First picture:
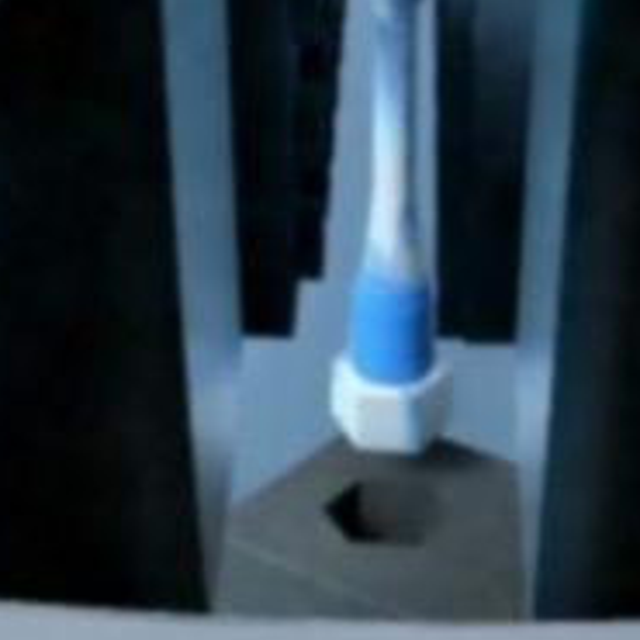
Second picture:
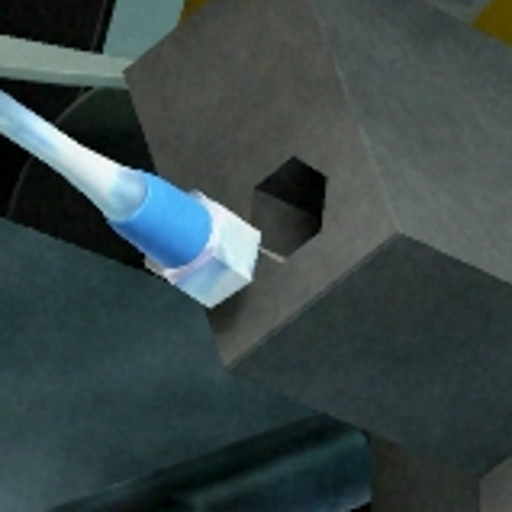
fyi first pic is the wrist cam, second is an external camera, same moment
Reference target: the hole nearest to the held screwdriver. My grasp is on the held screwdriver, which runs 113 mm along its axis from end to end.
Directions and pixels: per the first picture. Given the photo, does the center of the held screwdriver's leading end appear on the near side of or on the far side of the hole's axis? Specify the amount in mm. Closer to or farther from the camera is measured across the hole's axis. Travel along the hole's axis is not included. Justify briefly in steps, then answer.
The first picture: leading end at (392, 420), hole at (388, 512)
The second picture: leading end at (222, 262), hole at (287, 209)
Let g be the gap along the axis, d the offset away from the first picture's camera, and s the offset to the right in the first picture
s ≈ 0.2 mm
In the first picture it looks 7.5 mm out along the axis: 0.83 g + 0.56 d = 7.5
In the second picture it looks 6.9 mm across the axis (down is positive): 1.0 d - 0.02 s = 6.9
Solving: g = 4.4 mm, d = 6.9 mm
=> far side, 6.9 mm

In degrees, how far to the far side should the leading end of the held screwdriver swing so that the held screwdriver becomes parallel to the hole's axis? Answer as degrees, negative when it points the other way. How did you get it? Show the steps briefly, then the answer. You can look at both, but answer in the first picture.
If it were straight, the held screwdriver would be seen about 59° from end-on
It's seen about 51° from end-on
Its back end leans 59 - 51 = 8° to the near side, so its leading end points to the far side
=> -8
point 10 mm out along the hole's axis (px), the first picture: (389, 403)
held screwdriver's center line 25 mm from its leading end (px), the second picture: (52, 147)
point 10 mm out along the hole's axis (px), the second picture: (215, 176)
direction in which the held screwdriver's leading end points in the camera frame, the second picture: [0.61, 0.42, 0.67]
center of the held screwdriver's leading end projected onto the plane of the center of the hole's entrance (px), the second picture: (253, 276)
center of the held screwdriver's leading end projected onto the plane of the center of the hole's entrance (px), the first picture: (391, 465)

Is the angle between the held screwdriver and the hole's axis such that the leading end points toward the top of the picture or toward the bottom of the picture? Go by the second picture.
down

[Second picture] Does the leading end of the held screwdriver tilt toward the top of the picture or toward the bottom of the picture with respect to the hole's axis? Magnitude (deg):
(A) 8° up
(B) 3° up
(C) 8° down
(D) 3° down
C
